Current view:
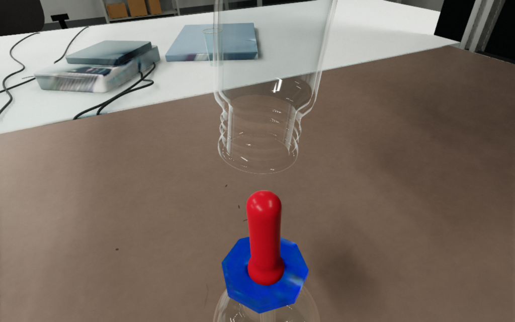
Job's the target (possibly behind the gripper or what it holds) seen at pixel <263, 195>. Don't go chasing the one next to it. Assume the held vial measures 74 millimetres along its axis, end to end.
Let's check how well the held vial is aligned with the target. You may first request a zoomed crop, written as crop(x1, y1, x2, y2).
crop(150, 50, 360, 260)
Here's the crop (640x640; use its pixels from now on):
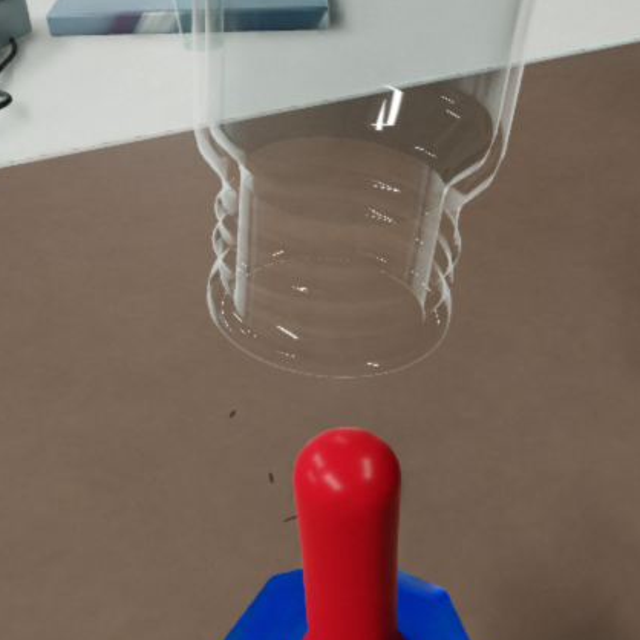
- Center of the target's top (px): [346, 444]
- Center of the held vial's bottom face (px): [328, 309]
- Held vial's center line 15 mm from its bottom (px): [344, 167]
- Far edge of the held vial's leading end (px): [326, 250]
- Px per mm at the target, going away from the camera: 6.0
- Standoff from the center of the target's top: 21.3 mm
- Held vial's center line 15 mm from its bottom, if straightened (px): [321, 168]
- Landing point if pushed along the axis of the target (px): [335, 467]

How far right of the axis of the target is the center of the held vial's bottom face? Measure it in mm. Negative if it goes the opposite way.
-1.3

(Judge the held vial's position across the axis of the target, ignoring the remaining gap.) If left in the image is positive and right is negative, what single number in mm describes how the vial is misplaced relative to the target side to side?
+1.3 mm

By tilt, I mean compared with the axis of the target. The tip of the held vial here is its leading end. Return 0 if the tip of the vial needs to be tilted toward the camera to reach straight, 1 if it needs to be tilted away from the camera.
1

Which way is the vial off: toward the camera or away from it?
Toward the camera, 3.6 mm.

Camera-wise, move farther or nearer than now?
Farther

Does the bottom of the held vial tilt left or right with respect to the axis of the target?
Left

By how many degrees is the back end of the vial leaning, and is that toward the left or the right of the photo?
8°, toward the right.
